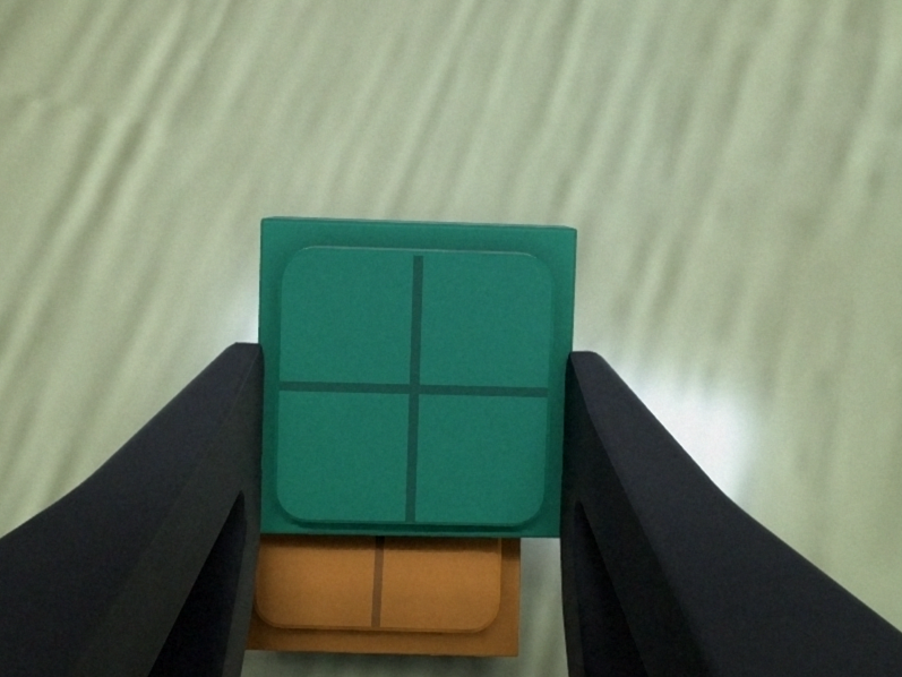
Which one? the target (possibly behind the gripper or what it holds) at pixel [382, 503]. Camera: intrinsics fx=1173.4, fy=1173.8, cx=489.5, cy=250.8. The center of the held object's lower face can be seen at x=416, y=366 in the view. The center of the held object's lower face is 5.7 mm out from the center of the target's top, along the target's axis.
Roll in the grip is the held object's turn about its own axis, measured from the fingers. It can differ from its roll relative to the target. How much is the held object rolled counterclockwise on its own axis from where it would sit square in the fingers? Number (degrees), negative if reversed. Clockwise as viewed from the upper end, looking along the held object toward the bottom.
0
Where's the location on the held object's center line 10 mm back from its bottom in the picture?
x=415, y=381
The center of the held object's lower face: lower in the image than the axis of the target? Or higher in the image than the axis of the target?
higher
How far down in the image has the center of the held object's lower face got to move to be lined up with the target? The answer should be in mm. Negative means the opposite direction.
+14.2
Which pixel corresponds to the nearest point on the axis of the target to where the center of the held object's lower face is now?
x=380, y=500
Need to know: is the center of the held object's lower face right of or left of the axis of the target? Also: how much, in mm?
right, 3.5 mm
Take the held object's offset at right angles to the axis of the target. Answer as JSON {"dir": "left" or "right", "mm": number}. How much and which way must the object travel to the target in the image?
{"dir": "left", "mm": 3.5}
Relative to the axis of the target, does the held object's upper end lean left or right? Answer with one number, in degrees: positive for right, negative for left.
0
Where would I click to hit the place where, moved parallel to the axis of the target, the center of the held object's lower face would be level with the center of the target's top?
x=416, y=375
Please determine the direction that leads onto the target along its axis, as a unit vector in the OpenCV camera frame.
[-0.06, 0.26, 0.96]
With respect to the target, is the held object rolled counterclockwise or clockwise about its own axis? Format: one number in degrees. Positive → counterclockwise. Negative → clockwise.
+1
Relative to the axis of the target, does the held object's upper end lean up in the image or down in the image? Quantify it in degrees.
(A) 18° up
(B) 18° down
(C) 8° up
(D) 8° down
B
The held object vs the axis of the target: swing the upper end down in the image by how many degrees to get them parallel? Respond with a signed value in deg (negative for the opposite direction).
-18
